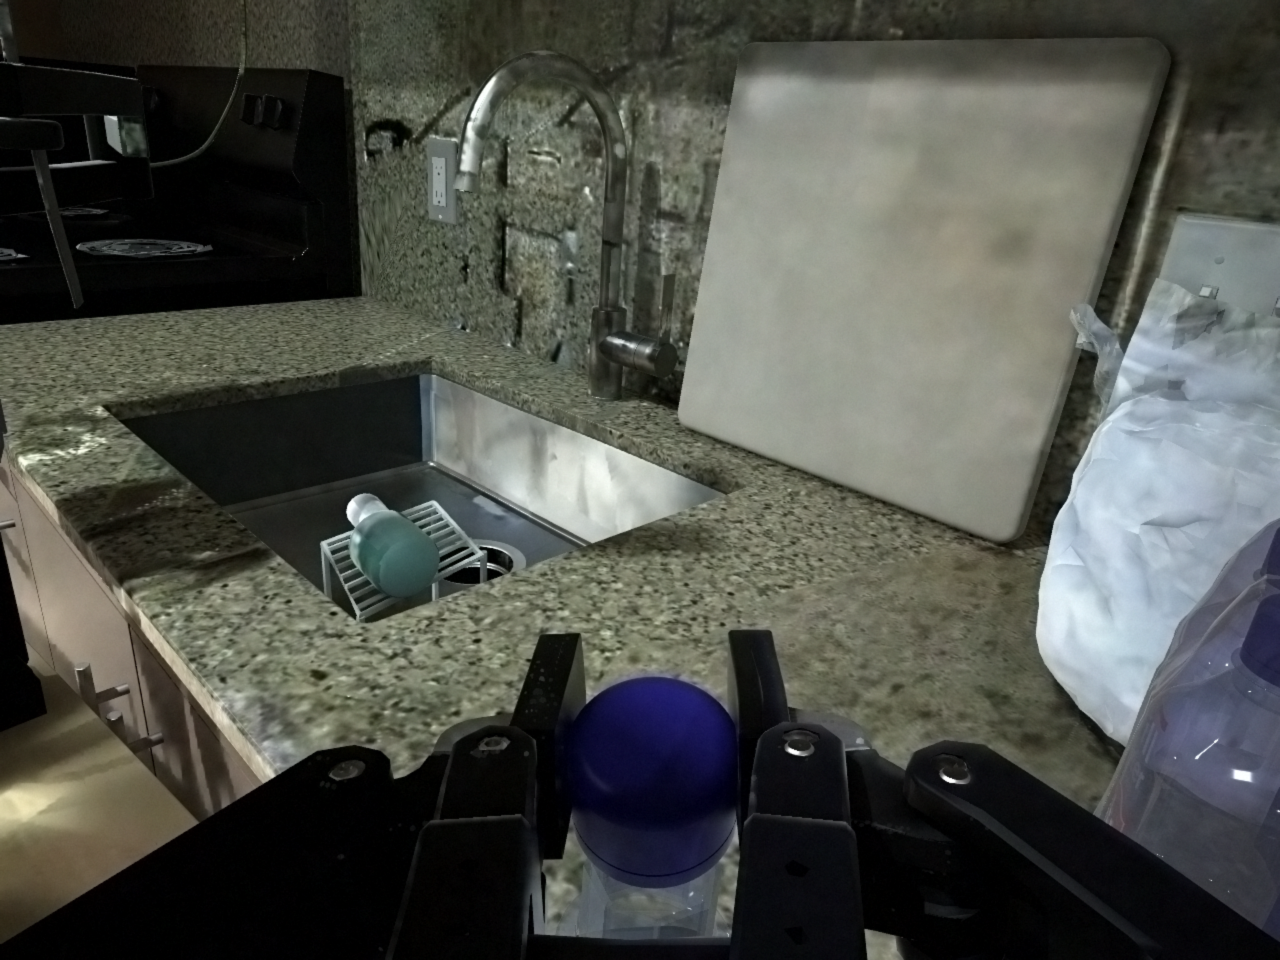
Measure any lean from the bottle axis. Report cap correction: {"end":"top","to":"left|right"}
{"end":"top","to":"right"}
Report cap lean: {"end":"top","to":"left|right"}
{"end":"top","to":"left"}
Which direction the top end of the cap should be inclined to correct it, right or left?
It should be inclined to the right.
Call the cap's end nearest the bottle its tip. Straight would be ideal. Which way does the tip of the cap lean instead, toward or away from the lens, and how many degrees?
Away from the lens, 14.3°
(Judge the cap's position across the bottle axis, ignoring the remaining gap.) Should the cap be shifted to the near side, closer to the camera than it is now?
Yes
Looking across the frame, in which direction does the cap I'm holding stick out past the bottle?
To the left.
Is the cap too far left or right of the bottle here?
left
